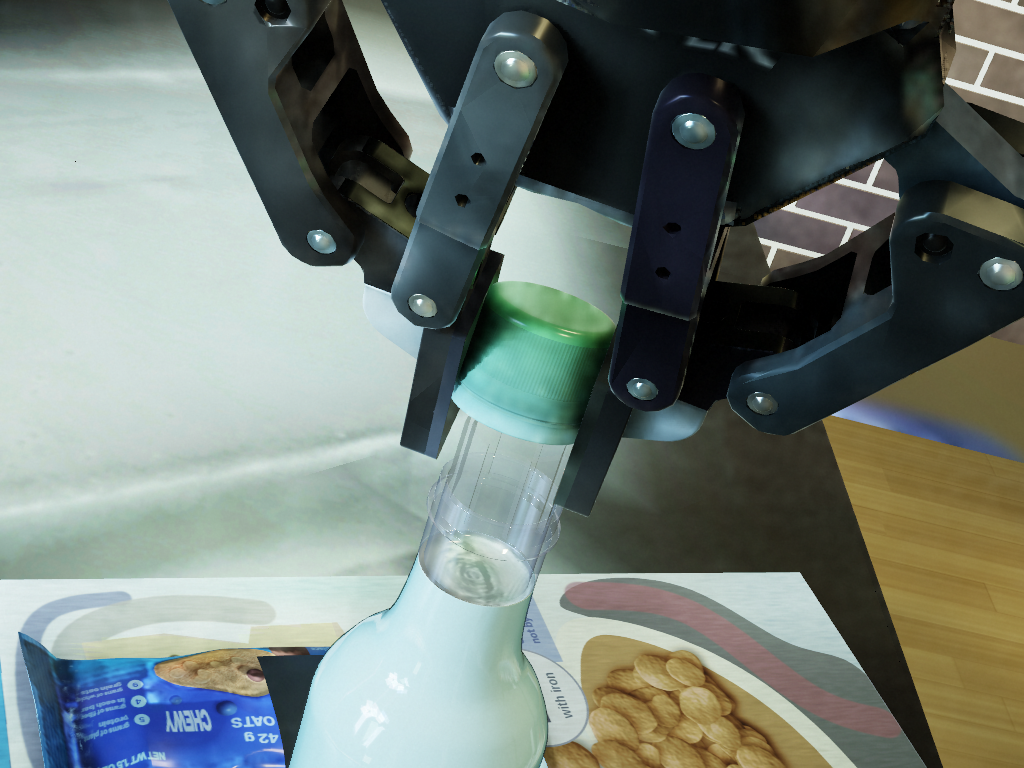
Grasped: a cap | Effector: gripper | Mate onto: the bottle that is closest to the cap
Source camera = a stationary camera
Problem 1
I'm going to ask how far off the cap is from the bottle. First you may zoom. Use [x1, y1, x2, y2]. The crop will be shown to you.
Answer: [340, 260, 600, 520]
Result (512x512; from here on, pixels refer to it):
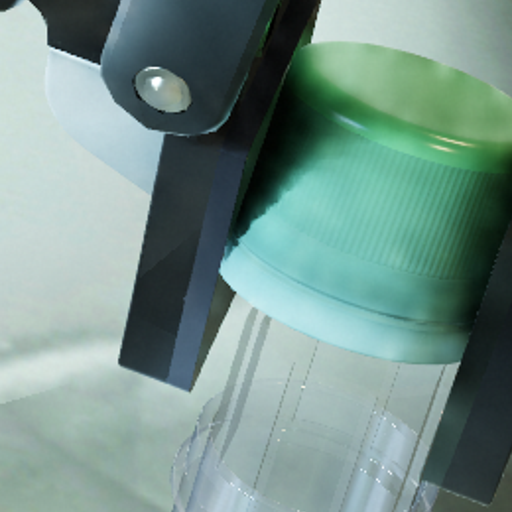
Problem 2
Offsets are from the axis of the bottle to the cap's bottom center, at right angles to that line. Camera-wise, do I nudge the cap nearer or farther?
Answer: nearer
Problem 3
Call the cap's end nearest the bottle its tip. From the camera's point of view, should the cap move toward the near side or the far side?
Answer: Toward the near side.
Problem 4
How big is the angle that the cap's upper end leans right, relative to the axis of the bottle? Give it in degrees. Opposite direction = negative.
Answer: 1
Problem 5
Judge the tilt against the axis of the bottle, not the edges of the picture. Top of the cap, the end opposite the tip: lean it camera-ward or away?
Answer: Camera-ward
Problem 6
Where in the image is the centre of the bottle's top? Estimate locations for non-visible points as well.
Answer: (358, 333)
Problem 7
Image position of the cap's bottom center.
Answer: (349, 299)
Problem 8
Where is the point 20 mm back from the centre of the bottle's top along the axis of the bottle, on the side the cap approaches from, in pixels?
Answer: (421, 145)
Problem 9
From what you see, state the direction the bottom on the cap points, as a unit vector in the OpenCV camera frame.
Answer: [-0.31, 0.89, 0.33]
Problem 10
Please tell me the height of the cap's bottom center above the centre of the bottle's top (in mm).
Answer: 2.6 mm
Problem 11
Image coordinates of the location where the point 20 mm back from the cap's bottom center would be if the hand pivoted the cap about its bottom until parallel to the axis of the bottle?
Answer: (412, 109)
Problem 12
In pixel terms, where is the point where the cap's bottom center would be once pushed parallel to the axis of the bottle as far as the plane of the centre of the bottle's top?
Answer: (341, 322)
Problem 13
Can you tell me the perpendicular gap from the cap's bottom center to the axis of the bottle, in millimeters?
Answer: 1.9 mm
